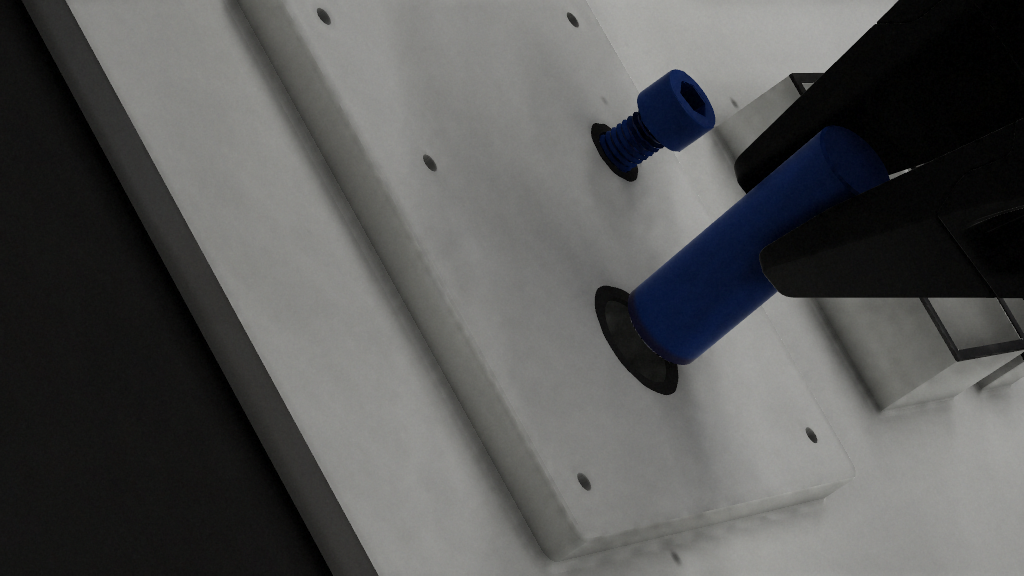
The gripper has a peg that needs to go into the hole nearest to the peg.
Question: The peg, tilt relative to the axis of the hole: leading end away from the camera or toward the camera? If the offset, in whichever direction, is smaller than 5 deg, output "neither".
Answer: away
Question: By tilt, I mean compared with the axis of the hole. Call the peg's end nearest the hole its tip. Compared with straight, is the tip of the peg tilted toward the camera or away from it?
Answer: The tip is tilted 7° away from the camera.
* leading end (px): (661, 327)
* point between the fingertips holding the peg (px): (760, 240)
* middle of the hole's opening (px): (637, 340)
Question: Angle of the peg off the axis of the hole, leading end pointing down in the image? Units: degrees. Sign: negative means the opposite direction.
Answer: 5
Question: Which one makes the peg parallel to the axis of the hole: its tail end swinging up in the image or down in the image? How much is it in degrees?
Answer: down, 5 deg
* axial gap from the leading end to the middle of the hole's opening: 4.0 mm
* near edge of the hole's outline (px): (620, 351)
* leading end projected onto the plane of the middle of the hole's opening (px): (643, 339)
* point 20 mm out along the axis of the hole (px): (725, 280)
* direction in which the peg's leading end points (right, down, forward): [-0.63, 0.56, 0.53]
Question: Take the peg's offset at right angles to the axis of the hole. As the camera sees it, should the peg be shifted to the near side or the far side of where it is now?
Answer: the near side
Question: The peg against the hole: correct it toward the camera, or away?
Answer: toward the camera
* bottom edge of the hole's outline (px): (665, 381)
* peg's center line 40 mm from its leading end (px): (816, 196)
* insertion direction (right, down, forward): [-0.74, 0.52, 0.43]
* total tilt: 9 deg
